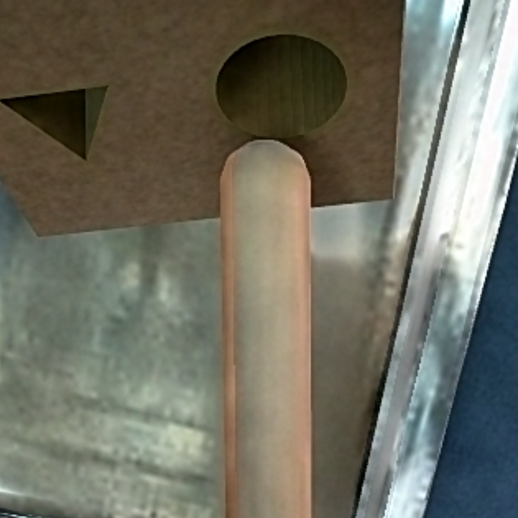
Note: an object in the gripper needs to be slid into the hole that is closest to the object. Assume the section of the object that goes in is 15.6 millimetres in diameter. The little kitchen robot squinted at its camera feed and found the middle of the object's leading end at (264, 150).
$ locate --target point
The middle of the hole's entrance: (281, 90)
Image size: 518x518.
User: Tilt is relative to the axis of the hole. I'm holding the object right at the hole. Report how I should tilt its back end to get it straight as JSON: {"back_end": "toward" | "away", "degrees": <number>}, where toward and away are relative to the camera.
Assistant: {"back_end": "toward", "degrees": 14}
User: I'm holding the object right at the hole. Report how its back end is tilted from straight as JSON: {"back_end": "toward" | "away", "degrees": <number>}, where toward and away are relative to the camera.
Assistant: {"back_end": "away", "degrees": 14}
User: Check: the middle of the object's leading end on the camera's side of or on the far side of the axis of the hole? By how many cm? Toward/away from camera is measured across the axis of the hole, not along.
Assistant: Far side, 0.72 cm
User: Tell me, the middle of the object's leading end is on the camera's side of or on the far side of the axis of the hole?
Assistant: Far side
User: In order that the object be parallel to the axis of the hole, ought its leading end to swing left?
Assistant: Yes
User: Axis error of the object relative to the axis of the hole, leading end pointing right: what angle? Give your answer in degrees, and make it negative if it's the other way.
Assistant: 2
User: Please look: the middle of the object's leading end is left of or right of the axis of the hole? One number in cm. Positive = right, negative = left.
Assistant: -0.32
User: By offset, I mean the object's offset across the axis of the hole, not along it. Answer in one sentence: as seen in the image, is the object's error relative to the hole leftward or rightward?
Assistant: Its error is leftward.
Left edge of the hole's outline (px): (215, 94)
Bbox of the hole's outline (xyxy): [215, 34, 346, 138]
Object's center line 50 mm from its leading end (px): (267, 446)
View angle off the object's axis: 67°
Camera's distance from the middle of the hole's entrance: 15.9 cm
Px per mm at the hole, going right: 6.1
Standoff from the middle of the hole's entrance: 0.49 cm
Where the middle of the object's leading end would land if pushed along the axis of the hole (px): (263, 124)
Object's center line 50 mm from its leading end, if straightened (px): (276, 429)
